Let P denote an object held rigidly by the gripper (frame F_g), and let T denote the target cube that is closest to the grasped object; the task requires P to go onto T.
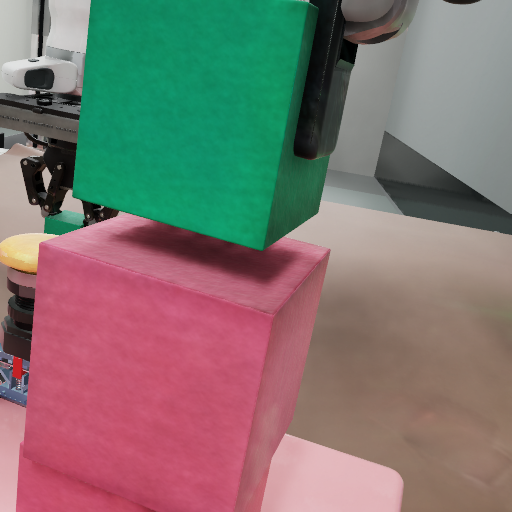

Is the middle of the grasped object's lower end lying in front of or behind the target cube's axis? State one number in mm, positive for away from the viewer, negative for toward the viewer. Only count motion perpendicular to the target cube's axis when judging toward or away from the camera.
-0.1

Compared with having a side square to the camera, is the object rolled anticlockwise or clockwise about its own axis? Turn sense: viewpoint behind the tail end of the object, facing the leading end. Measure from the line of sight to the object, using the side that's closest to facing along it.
clockwise

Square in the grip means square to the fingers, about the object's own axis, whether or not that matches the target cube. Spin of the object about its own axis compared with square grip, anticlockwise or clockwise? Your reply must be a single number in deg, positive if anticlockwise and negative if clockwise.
-1

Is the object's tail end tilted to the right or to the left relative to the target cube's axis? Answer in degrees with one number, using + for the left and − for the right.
-1

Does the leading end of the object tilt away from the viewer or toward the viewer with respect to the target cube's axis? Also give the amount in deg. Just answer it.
0 degrees

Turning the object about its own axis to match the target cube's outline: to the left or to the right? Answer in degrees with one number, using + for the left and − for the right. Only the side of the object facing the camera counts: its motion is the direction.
-2
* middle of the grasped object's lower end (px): (206, 206)
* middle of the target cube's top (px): (201, 244)
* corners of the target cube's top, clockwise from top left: (33, 242), (155, 201), (332, 246), (274, 312)
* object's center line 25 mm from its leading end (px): (221, 110)
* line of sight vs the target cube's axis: 73 degrees
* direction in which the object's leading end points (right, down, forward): [-0.17, 0.93, 0.31]
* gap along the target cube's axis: 10.7 mm
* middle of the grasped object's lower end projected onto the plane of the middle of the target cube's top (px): (201, 244)
